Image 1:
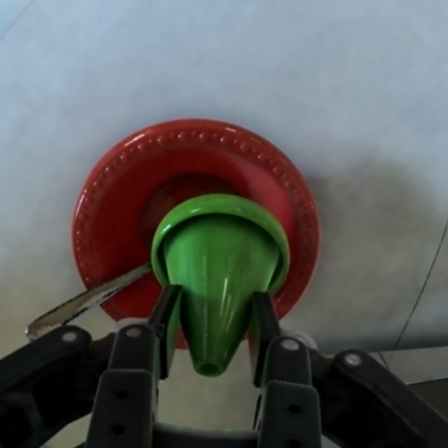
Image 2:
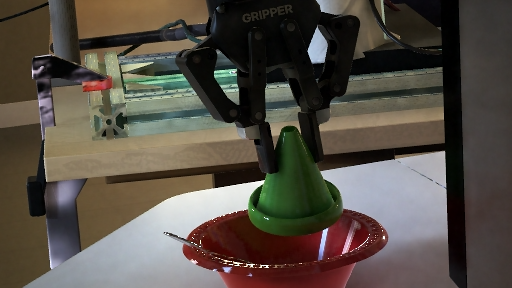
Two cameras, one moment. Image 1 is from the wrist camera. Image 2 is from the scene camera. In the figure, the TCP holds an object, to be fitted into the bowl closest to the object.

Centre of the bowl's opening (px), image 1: (194, 258)
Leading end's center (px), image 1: (220, 252)
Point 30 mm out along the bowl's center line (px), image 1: (193, 285)
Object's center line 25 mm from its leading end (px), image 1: (218, 286)
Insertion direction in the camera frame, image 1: [-0.01, -0.53, 0.85]
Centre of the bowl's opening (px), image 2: (284, 234)
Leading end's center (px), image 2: (295, 212)
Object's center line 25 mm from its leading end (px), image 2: (293, 183)
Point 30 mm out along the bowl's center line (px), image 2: (282, 195)
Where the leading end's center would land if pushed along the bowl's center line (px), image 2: (296, 227)
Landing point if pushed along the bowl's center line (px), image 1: (219, 243)
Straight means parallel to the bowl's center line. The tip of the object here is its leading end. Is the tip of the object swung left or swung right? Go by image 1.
It's swung right.
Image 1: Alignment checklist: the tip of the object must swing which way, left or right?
left
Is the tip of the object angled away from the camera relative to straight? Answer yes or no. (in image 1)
no
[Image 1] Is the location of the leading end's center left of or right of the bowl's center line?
Right
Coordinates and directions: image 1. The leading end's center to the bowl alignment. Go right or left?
Left
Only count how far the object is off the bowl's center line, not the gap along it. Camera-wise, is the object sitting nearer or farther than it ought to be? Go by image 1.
nearer
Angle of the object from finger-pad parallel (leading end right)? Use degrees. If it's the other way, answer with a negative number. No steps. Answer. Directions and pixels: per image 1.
+0.3
